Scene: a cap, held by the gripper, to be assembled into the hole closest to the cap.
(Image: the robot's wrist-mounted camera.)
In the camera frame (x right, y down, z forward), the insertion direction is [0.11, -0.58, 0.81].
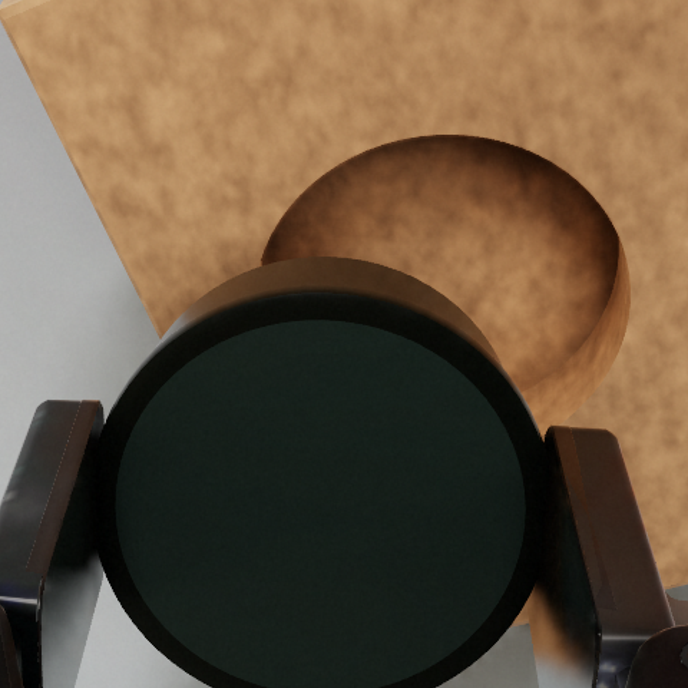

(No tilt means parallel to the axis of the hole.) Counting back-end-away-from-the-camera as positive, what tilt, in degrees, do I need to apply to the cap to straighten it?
13 degrees

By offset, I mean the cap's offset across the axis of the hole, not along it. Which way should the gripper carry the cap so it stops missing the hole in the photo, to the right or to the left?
It should carry it to the right.

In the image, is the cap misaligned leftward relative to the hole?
Yes

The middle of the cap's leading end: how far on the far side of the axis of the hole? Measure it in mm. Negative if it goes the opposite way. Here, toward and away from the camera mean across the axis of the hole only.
7

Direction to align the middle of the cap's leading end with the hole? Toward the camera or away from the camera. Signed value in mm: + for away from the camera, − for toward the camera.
-7
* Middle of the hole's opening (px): x=439, y=310
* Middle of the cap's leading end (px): x=322, y=445
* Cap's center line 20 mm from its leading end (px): x=317, y=516
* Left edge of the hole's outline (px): x=253, y=309
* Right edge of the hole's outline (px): x=629, y=311
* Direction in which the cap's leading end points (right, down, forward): [0.10, -0.38, 0.92]
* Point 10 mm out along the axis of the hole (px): x=440, y=353
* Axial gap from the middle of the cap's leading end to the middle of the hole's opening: 19 mm
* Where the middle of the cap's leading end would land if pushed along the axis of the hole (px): x=328, y=360
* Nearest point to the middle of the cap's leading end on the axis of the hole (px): x=442, y=393
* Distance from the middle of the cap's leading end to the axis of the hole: 15 mm
